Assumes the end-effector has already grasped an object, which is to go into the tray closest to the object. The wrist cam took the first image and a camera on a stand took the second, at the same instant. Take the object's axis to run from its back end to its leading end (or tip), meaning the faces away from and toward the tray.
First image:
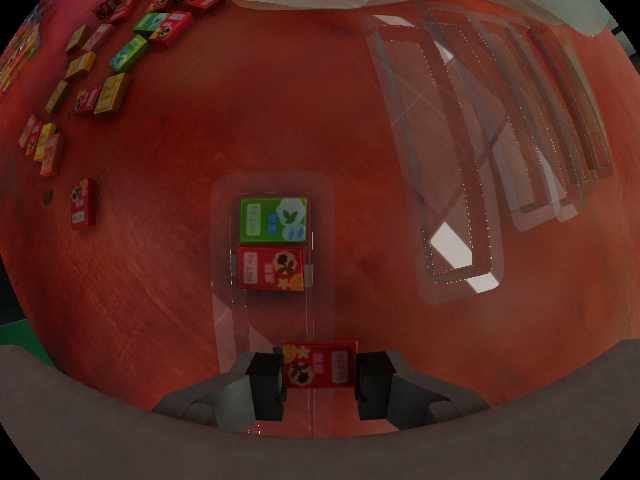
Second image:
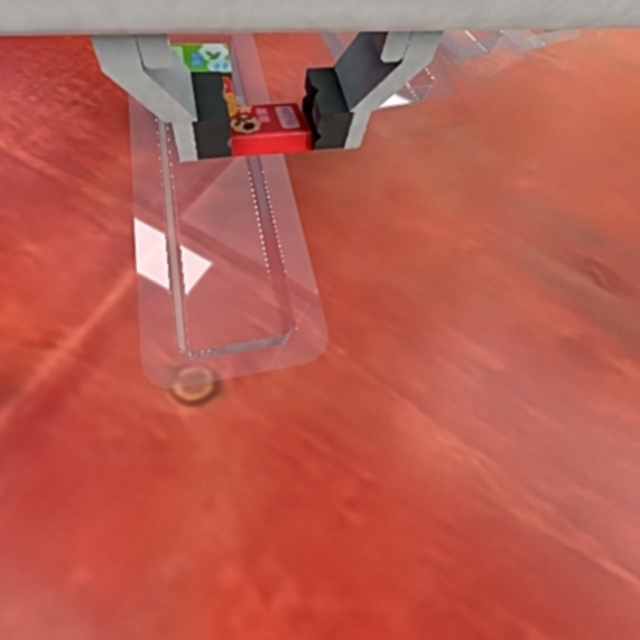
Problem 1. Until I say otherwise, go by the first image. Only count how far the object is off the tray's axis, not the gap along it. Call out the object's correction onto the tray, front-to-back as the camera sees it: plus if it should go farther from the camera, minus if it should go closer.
+3 mm

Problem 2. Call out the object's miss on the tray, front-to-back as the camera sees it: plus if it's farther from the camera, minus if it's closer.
-3 mm

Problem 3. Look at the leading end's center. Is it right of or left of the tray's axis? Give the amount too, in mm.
17 mm right

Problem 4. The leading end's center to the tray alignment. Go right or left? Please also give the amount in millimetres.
17 mm left

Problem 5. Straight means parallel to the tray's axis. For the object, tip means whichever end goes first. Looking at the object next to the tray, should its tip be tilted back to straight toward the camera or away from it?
Its tip should be tilted back toward the camera.

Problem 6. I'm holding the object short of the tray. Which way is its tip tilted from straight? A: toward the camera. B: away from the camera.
B

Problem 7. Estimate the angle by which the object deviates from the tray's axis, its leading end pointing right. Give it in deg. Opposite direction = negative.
2
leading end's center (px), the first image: (321, 362)
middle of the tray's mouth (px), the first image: (274, 358)
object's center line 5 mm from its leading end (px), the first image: (322, 366)
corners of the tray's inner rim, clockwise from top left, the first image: (231, 194), (311, 192), (314, 462), (254, 459)
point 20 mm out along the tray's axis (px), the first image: (265, 385)
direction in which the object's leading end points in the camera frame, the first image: [-0.01, 0.17, 0.99]
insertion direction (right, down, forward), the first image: [-0.03, 0.00, 1.00]
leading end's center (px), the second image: (268, 138)
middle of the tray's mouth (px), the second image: (210, 156)
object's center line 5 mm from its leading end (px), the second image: (268, 124)
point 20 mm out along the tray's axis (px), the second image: (206, 105)
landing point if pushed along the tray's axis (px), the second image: (267, 150)
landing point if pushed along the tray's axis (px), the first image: (321, 355)

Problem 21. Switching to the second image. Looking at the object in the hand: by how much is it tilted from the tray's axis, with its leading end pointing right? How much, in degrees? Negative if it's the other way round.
3

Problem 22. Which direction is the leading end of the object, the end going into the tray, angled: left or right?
right
